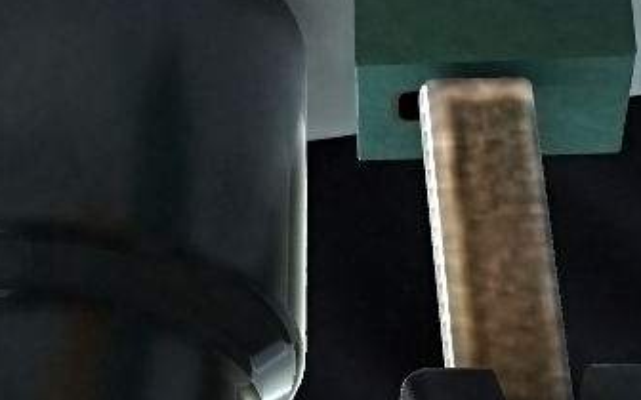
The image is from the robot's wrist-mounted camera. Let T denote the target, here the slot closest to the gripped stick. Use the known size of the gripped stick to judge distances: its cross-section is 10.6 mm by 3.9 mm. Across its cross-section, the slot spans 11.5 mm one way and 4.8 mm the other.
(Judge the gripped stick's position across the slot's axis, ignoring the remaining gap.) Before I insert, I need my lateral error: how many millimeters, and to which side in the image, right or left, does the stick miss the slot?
2 mm, right

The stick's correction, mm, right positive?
-2 mm

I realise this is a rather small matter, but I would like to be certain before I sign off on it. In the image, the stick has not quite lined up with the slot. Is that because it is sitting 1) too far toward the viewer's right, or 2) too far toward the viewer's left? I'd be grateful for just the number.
1

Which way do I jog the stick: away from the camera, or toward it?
away

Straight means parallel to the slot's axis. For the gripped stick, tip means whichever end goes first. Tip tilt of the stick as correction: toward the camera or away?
As correction, the tip should be tilted 2° away from the camera.

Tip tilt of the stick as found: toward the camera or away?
As found, the tip is tilted 2° toward the camera.

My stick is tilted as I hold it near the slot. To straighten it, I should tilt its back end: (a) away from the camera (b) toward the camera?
b

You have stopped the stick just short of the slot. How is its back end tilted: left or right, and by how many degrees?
Right, 3°

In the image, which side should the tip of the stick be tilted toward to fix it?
Right

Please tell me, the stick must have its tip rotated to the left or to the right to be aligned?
To the right.

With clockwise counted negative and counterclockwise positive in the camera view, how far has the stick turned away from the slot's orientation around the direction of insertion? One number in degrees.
-4°
